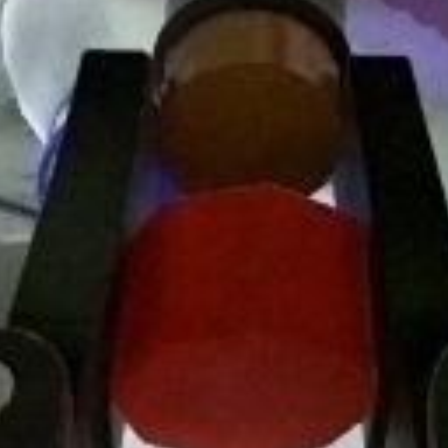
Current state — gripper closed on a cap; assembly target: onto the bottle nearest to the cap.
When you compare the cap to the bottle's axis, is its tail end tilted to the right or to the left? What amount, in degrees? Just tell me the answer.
0 degrees

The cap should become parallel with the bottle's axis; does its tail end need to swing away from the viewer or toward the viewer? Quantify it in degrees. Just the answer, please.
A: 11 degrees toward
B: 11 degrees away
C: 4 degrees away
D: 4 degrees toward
A

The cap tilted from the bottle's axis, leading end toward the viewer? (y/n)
Yes

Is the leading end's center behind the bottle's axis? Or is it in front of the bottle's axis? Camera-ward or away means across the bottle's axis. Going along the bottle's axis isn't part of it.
Behind

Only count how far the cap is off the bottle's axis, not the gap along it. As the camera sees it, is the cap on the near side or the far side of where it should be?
the far side

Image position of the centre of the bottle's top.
(249, 142)

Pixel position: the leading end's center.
(250, 264)

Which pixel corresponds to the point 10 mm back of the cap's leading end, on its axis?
(248, 360)

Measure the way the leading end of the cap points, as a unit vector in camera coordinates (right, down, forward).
[-0.06, -0.64, 0.76]

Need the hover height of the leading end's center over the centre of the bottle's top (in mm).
12.9

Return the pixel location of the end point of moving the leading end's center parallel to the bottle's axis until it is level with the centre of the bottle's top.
(251, 177)

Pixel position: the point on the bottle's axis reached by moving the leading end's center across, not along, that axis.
(247, 225)
